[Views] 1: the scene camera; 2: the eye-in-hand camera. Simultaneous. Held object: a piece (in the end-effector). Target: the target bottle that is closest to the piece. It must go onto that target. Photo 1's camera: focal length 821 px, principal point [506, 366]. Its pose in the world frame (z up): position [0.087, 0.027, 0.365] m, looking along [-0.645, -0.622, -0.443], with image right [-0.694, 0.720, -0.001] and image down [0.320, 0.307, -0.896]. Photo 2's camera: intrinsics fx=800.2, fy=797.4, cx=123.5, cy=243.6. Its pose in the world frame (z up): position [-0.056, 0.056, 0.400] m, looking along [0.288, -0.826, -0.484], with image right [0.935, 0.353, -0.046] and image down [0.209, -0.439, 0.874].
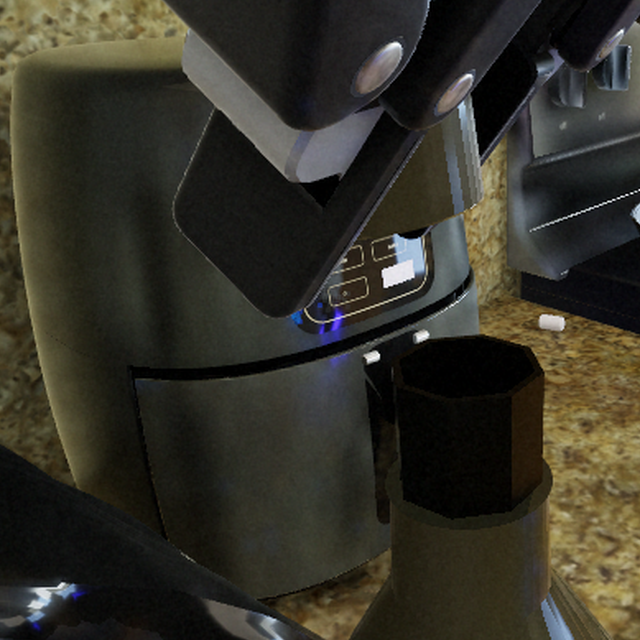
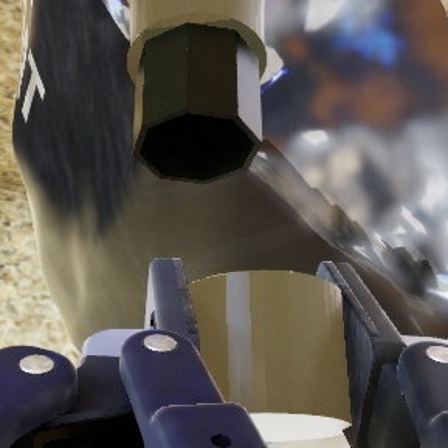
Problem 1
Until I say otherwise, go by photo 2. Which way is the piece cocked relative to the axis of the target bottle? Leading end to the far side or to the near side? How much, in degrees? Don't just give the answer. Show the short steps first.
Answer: If it were straight, the piece would be seen about 65° from end-on
It's seen about 72° from end-on
Its tail end leans 72 - 65 = 7° to the far side, so its leading end points to the near side
Answer: Near side, 7°

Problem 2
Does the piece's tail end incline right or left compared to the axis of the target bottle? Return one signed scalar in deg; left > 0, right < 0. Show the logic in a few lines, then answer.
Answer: Leading end at [256, 296]
20 mm back along its center line: [261, 398]
If it were straight, that would be at [260, 395]
The difference has a component of 1.1 px right
At about 5.5 px/mm, that's 1.1 / 5.5 = 0.2 mm
Its tail end leans asin(0.2 / 20) = 1° that way, so its leading end points left
Answer: -1

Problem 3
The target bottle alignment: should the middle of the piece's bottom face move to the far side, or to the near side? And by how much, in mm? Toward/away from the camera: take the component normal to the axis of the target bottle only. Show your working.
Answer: Photo 2: leading end at [256, 296], target bottle at [196, 149]
Photo 1: leading end at [375, 211], target bottle at [465, 365]
Let g be the gap along the axis, d the offset away from photo 2's camera, and s the offset to the right in photo 2
s ≈ 11.4 mm
In photo 2 it looks 28.7 mm out along the axis: 0.81 g + 0.59 d - 0.02 s = 28.7
In photo 1 it looks -12.5 mm across the axis (right is positive): -0.94 d - 0.33 s = -12.5
Solving: g = 28.9 mm, d = 9.3 mm
Answer: Near side, 9.3 mm
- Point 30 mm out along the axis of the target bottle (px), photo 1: [461, 190]
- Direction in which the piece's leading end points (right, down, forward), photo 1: [0.12, 0.90, 0.42]
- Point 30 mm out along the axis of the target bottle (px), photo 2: [196, 280]
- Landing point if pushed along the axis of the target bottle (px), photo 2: [252, 172]
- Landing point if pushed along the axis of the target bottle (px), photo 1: [388, 388]

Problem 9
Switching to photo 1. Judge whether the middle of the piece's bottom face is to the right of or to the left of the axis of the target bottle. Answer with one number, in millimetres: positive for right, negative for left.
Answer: -12.9

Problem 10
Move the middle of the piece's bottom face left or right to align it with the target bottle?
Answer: Right
